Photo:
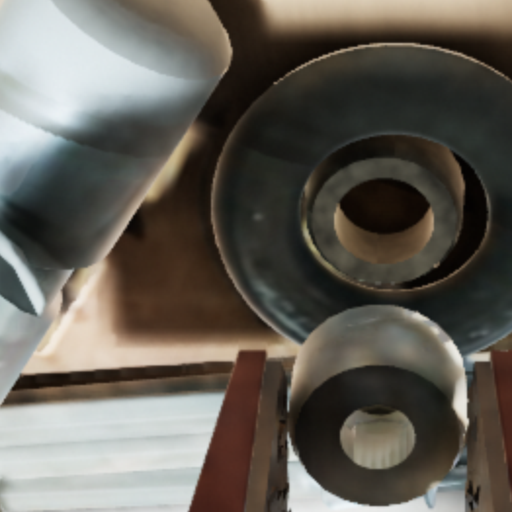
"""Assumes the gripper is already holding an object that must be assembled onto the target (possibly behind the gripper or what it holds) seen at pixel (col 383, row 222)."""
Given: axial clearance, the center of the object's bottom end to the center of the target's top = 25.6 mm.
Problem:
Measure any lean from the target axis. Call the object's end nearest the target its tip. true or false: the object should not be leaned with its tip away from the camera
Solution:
true

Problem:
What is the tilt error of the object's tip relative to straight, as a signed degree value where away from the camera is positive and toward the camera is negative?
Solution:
+7°

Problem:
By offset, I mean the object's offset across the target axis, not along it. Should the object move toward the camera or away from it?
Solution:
toward
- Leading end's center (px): (378, 382)
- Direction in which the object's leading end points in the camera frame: [0.03, -0.49, 0.87]
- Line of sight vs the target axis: 31°
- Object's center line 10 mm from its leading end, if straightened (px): (377, 429)
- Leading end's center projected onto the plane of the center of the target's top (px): (381, 276)
